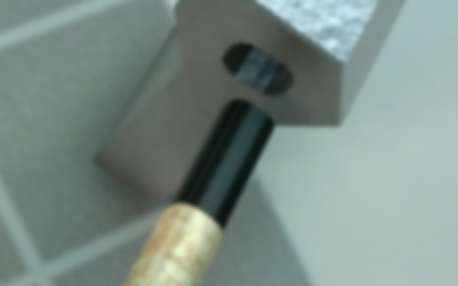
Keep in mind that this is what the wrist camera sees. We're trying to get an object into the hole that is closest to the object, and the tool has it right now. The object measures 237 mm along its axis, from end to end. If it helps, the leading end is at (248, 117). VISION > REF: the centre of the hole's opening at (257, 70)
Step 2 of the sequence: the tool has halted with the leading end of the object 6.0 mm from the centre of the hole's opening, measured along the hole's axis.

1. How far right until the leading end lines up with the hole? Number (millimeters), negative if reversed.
-2.0
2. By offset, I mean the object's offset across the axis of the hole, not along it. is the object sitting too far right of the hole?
yes
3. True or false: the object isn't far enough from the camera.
False
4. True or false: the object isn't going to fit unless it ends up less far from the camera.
True
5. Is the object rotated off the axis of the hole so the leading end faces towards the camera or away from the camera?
away
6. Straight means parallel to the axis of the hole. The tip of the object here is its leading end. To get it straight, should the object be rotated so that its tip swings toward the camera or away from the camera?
Toward the camera
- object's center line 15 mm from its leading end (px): (204, 201)
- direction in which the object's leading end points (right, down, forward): [0.40, -0.74, 0.53]
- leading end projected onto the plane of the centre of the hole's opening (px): (267, 82)
